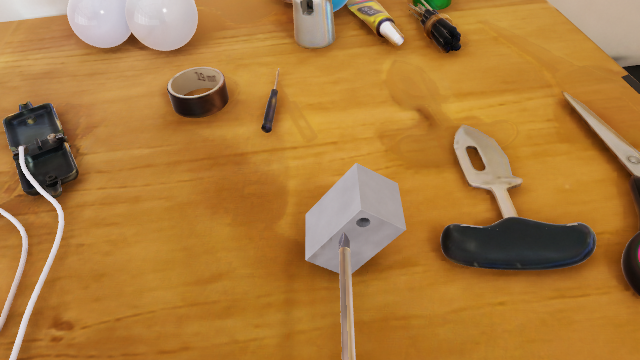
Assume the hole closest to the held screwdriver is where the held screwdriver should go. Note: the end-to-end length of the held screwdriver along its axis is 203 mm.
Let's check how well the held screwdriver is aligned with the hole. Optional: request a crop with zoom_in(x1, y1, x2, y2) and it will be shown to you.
zoom_in(300, 210, 400, 310)
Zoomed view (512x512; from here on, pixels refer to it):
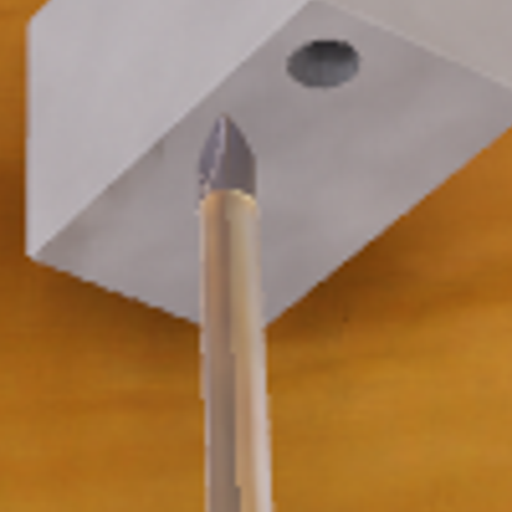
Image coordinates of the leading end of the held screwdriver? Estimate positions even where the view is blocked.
(224, 115)
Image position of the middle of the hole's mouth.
(324, 64)
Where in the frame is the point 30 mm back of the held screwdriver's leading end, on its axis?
(236, 414)
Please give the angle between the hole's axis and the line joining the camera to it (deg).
50°
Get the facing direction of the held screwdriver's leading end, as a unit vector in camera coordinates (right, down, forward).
[0.00, -0.71, 0.71]
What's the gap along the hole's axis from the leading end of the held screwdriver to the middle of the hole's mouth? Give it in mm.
6 mm
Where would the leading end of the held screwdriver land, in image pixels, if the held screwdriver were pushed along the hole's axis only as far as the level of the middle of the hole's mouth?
(220, 60)
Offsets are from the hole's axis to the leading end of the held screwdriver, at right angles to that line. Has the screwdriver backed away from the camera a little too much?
No
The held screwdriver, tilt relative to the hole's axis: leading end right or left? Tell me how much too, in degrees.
right, 1°
